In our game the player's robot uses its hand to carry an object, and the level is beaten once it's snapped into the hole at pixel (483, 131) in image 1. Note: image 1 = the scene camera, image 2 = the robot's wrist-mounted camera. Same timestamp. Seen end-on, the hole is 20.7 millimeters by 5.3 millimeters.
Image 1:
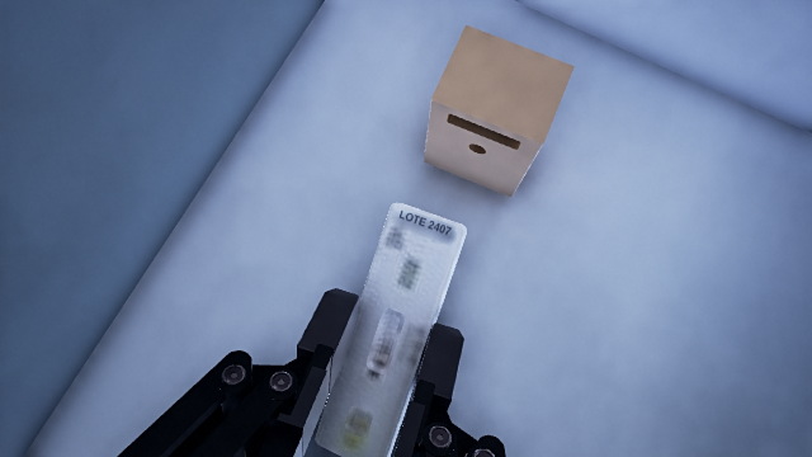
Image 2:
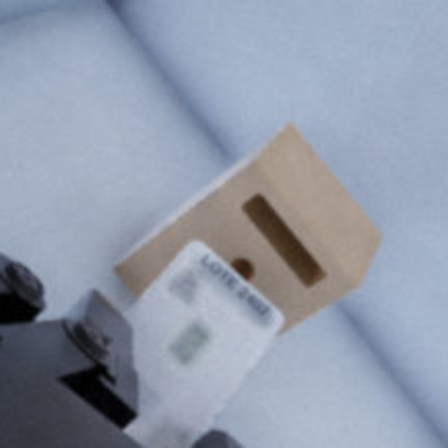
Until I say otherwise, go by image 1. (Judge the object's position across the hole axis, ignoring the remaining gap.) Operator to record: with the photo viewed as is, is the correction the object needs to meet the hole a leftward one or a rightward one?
Rightward
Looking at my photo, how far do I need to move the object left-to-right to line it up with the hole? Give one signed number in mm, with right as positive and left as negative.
+4.0 mm
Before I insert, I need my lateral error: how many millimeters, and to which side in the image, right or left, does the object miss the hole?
4.0 mm, left
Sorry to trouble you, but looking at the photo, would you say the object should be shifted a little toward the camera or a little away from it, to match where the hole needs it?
away
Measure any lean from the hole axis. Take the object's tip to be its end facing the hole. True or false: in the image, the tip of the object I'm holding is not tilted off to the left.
False
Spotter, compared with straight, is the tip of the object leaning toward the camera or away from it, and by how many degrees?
Toward the camera, 22°
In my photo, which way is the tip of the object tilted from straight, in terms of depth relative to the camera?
Toward the camera
